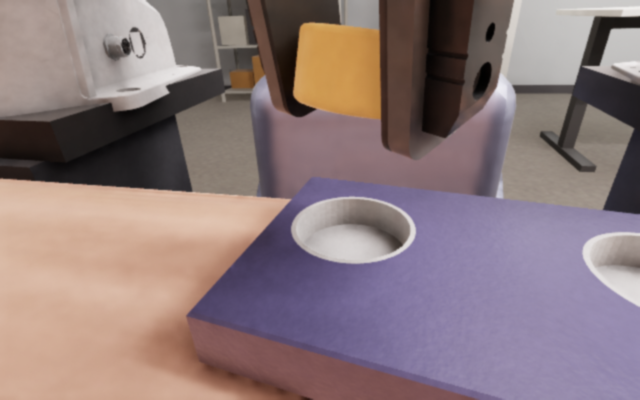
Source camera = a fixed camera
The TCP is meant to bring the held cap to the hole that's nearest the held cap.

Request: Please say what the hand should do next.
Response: Swing the held cap's rear end 9° left and 5° to the near side, pivoting on its leading end. Shift the held cap 0.8 mm left. Then push it straight in.
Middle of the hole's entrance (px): x=352, y=225
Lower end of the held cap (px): x=356, y=106
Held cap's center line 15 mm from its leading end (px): x=367, y=38
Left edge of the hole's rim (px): x=296, y=224
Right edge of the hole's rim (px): x=410, y=226
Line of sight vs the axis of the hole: 58°
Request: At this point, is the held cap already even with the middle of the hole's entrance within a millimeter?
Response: No
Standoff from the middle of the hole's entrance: 33.7 mm
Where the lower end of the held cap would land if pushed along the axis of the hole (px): x=355, y=225
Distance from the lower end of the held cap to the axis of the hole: 0.8 mm
